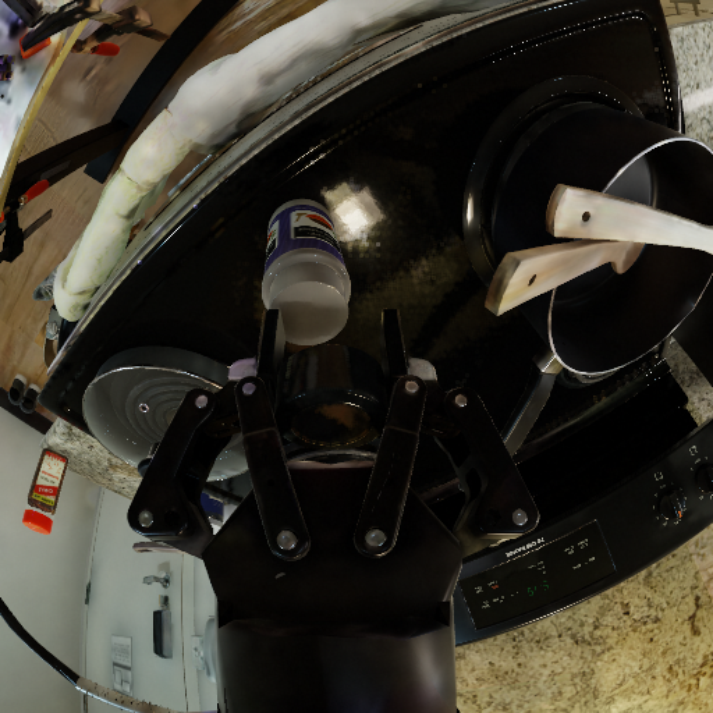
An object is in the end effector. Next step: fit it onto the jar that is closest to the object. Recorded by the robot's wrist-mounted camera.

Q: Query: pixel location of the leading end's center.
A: [330, 381]

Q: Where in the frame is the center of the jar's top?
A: [308, 315]

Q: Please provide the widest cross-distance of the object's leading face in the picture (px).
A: 106

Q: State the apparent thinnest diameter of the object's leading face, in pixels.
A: 67

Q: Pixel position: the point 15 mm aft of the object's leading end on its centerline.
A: [331, 411]

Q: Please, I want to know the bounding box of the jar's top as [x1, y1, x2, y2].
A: [268, 281, 348, 345]

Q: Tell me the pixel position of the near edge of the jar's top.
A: [304, 281]

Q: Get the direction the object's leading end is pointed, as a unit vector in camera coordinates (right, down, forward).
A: [-0.06, -0.74, 0.68]

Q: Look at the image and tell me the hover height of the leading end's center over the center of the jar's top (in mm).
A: 37.0

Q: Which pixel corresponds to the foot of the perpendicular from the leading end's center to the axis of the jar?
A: [314, 371]

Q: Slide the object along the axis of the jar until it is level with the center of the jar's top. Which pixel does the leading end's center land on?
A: [322, 326]

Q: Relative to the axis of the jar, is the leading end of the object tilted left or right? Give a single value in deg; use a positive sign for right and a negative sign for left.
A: 6

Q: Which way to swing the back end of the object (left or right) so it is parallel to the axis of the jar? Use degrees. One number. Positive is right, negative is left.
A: 6

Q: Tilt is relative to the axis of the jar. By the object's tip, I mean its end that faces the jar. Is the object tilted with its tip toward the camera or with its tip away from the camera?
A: It's tilted 3° with its tip toward the camera.

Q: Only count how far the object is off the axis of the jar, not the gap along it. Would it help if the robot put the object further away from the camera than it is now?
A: No

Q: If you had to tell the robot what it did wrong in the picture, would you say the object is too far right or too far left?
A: I'd say it's too far right.

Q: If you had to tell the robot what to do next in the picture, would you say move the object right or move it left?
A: I'd say move it left.
